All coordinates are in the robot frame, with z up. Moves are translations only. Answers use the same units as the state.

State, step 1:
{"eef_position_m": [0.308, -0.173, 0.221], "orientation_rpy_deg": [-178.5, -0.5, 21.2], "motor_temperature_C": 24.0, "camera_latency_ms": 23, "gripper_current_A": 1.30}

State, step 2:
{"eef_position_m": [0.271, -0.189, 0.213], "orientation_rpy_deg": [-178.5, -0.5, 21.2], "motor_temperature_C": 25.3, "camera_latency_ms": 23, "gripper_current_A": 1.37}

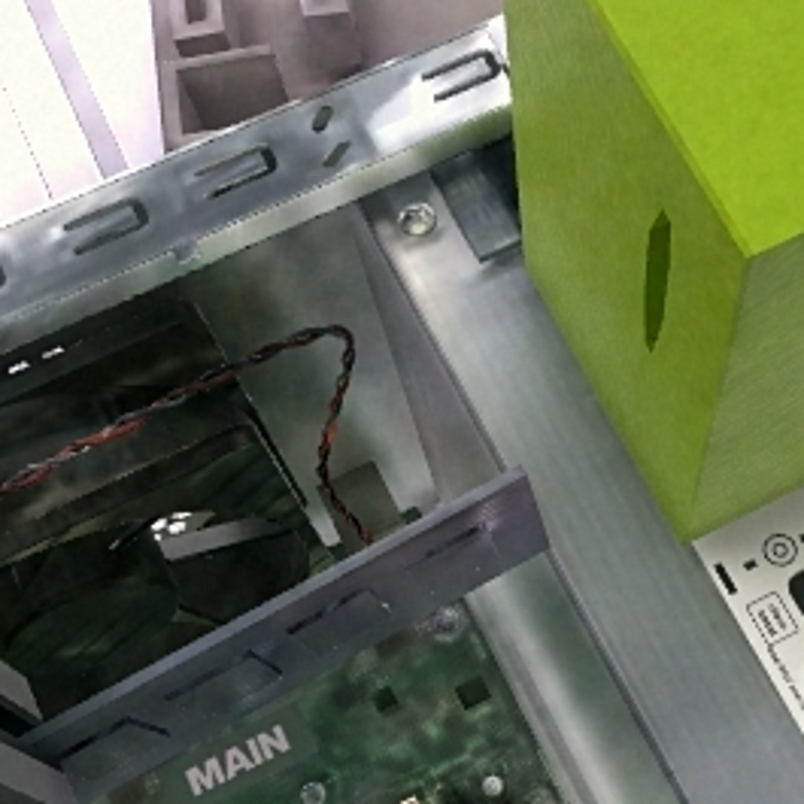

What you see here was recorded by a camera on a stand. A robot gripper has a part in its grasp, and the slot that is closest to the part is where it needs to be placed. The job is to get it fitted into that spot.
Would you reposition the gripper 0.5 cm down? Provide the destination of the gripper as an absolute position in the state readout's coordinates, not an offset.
[0.271, -0.189, 0.208]
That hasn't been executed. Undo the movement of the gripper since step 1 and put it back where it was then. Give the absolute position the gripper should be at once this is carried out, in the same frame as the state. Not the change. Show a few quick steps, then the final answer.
Now at [0.271, -0.189, 0.213]
Move by [0.037, 0.016, 0.008]
x: 0.271 + 0.037 = 0.308
y: -0.189 + 0.016 = -0.173
z: 0.213 + 0.008 = 0.221
Answer: [0.308, -0.173, 0.221]
